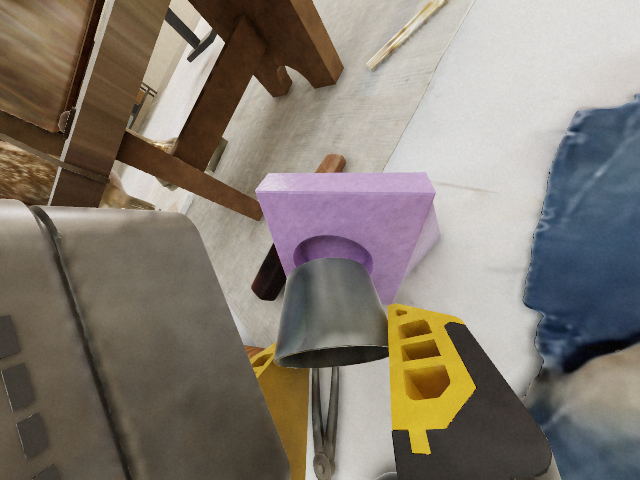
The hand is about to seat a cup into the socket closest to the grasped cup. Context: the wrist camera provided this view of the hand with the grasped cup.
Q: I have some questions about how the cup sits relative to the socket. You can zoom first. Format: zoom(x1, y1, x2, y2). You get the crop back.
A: zoom(200, 180, 440, 420)
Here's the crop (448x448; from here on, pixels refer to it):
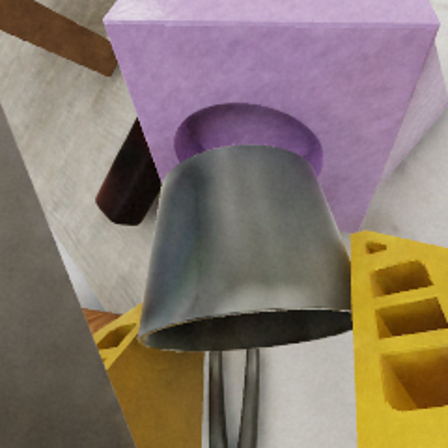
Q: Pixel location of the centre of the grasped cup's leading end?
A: (238, 184)
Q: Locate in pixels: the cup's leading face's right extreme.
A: (311, 181)
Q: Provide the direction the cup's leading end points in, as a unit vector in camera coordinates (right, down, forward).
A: [-0.07, -0.76, 0.64]
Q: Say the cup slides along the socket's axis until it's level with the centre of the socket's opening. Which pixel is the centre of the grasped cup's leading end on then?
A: (244, 145)
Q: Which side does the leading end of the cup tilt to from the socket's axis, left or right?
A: left
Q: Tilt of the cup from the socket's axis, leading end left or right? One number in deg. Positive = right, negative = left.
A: -14
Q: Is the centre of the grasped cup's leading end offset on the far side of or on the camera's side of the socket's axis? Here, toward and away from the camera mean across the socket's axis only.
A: camera's side
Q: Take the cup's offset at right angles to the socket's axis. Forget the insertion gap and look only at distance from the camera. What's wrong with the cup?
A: Too close to the camera.
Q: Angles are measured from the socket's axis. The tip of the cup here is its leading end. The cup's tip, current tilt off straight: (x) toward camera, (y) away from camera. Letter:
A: x
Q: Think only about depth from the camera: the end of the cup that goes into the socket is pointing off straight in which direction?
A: Toward the camera
